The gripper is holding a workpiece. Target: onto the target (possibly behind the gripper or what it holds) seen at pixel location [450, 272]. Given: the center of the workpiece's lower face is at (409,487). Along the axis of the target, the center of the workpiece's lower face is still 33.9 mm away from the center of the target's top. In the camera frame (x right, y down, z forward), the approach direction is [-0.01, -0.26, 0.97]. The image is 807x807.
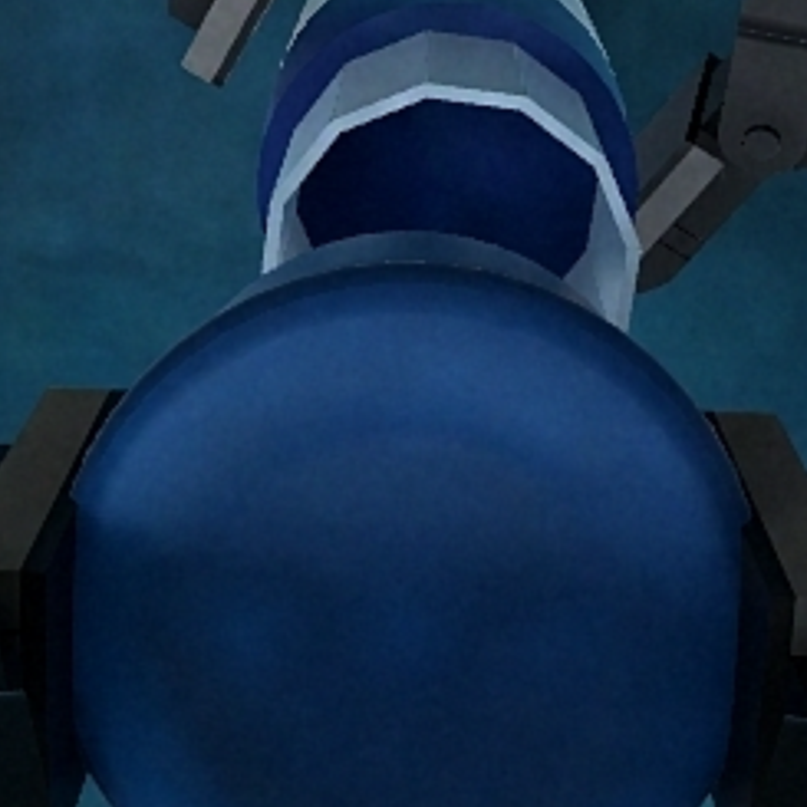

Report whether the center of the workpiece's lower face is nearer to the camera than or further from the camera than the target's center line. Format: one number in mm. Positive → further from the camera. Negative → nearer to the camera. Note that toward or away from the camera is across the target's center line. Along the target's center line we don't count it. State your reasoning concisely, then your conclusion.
Leading end at (409,487), target at (450,272)
Gap along the axis ≈ 33.9 mm
Pushed straight on, it lands at (413,362)
Its miss has a component of 90.2 px further from the camera
Scale that way ≈ 9.2 px/mm
Offset = 90.2 / 9.2 = 9.8 mm
Final answer: 9.8
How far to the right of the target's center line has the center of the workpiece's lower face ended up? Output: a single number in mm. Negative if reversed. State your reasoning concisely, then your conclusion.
Leading end at (409,487), target at (450,272)
Gap along the axis ≈ 33.9 mm
Pushed straight on, it lands at (413,362)
Its miss has a component of 36.6 px to the left
Scale that way ≈ 9.63 px/mm
Offset = 36.6 / 9.63 = 3.8 mm
Final answer: -3.8
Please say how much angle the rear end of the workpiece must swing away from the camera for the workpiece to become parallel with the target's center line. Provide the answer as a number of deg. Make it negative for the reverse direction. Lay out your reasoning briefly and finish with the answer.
Leading end at (409,487)
30 mm back along its center line: (408,596)
If it were straight, that would be at (404,647)
The difference has a component of 49.7 px nearer to the camera
At about 12.71 px/mm, that's 49.7 / 12.71 = 3.9 mm
Its rear end leans asin(3.9 / 30) = 7° that way, so its leading end points further from the camera
Final answer: 7
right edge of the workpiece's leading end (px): (668,486)
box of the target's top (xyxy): [258, 83, 641, 451]
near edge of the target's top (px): (451,82)
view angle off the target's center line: 16 degrees
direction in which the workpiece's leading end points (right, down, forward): [-0.02, -0.13, 0.99]
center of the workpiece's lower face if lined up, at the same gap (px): (453,380)
